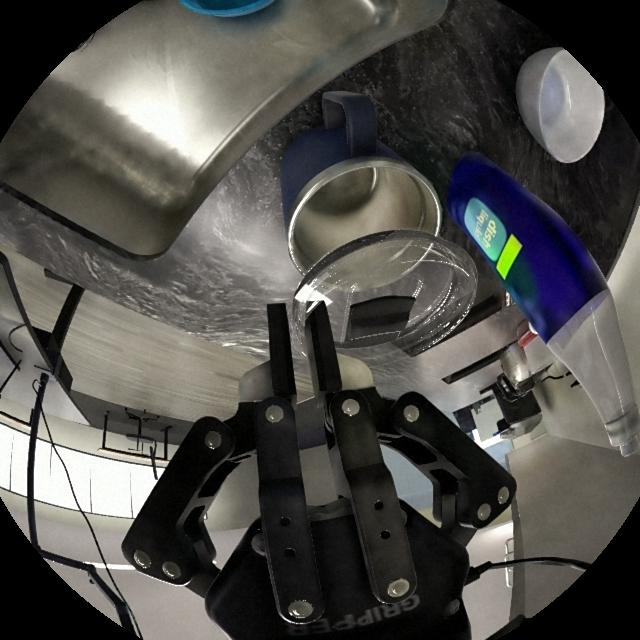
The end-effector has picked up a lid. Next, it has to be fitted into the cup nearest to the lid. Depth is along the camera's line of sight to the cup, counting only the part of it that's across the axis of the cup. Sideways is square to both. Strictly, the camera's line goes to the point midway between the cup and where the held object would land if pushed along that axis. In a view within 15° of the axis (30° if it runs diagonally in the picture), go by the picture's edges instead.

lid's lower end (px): (378, 295)
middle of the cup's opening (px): (370, 238)
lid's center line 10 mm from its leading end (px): (384, 312)
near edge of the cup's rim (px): (340, 175)
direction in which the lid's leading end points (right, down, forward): [-0.17, -0.82, 0.55]
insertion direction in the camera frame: [-0.16, -0.81, 0.57]
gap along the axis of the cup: 34 mm
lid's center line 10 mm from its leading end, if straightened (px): (384, 312)
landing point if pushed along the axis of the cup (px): (359, 250)

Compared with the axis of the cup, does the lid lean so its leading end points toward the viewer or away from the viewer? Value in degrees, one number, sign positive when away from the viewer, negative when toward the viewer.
-1.3

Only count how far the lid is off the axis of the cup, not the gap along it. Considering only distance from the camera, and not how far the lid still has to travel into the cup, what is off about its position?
It is too far from the camera
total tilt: 1.3 deg
